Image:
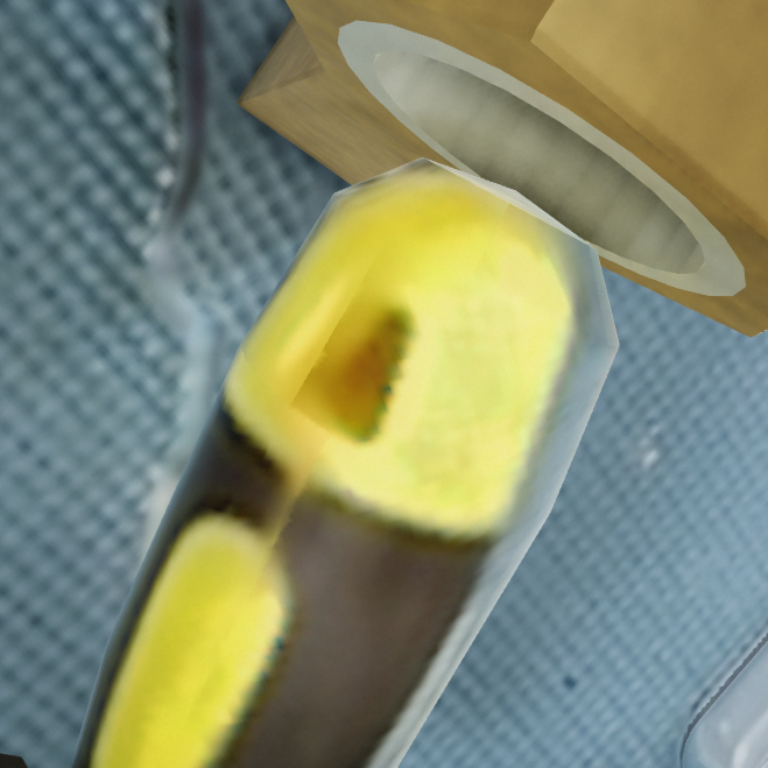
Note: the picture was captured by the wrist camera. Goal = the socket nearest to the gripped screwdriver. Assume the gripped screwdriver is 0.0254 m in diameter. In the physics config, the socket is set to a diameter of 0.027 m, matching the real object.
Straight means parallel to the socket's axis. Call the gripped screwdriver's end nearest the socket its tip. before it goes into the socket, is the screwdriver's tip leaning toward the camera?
yes
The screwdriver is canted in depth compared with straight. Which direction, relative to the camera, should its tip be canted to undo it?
Away from the camera
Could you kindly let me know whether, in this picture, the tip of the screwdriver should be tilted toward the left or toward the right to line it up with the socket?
The tip should be tilted toward the right.
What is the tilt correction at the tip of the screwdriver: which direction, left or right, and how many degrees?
Right, 6°
